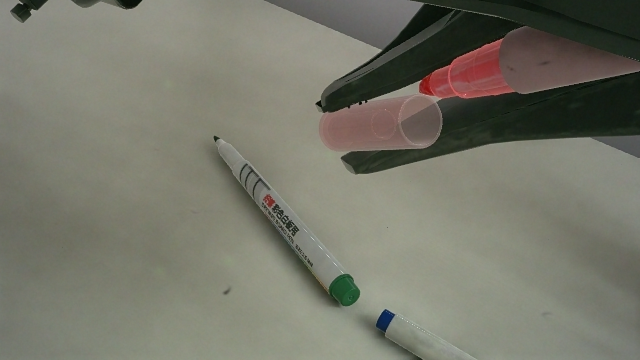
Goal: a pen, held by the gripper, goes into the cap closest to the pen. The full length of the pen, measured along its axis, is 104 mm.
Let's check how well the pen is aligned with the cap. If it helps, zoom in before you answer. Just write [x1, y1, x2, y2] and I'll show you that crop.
[320, 0, 530, 210]
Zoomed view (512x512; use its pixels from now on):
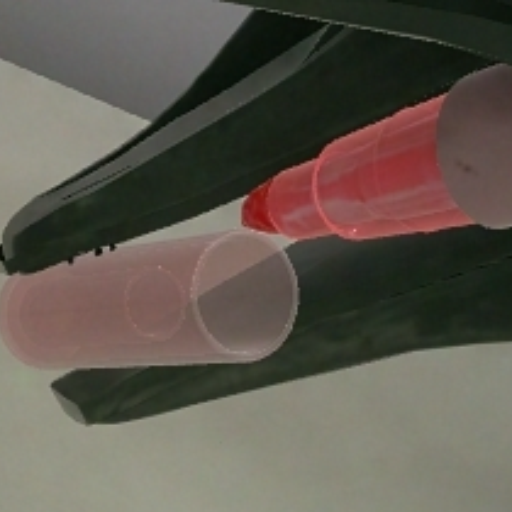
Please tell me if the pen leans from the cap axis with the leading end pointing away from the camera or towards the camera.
towards
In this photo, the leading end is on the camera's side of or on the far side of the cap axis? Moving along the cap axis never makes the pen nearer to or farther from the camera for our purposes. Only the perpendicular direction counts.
camera's side
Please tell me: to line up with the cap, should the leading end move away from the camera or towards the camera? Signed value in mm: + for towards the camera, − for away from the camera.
-2.7
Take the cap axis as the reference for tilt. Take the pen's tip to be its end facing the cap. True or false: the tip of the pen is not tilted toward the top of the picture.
True
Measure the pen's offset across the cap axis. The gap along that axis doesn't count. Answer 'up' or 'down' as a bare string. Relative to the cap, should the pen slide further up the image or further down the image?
down
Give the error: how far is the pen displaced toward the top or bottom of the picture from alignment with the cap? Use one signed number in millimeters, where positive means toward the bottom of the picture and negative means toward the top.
-7.2 mm
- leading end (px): x=244, y=215
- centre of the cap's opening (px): x=245, y=295
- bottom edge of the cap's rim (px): x=252, y=352
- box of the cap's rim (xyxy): [197, 237, 291, 352]
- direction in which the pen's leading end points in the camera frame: [-0.50, 0.04, 0.87]
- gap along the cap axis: 4.9 mm
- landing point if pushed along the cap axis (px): x=212, y=221
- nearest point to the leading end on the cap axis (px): x=277, y=292
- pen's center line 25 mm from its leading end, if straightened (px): x=453, y=176
